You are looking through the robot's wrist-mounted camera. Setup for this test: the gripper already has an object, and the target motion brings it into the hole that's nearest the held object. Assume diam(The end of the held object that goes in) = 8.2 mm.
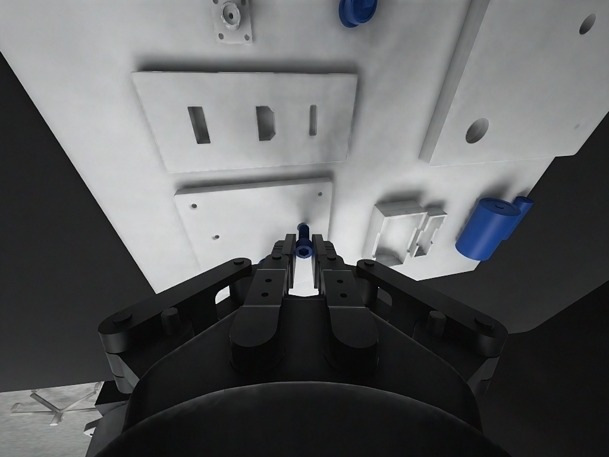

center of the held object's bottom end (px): (304, 228)
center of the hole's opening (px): (302, 227)
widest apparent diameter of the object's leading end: 10 px
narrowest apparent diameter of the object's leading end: 8 px
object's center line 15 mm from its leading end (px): (303, 240)
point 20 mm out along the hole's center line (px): (308, 242)
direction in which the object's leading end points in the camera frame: [0.00, -0.60, 0.80]
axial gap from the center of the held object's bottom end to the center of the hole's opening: 5.0 mm
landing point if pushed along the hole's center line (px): (302, 224)
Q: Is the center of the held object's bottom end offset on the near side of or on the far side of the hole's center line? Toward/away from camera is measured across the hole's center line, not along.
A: near side
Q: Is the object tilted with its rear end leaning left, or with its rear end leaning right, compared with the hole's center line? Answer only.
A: left
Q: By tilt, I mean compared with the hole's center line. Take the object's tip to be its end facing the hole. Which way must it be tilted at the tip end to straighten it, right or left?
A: left
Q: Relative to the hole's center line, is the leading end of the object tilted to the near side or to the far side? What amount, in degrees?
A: 4.6° to the far side
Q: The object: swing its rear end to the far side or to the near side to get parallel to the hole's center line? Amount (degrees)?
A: 4.6° to the far side
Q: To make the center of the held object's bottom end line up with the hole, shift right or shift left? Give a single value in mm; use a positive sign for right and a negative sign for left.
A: -0.9
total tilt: 12.9°
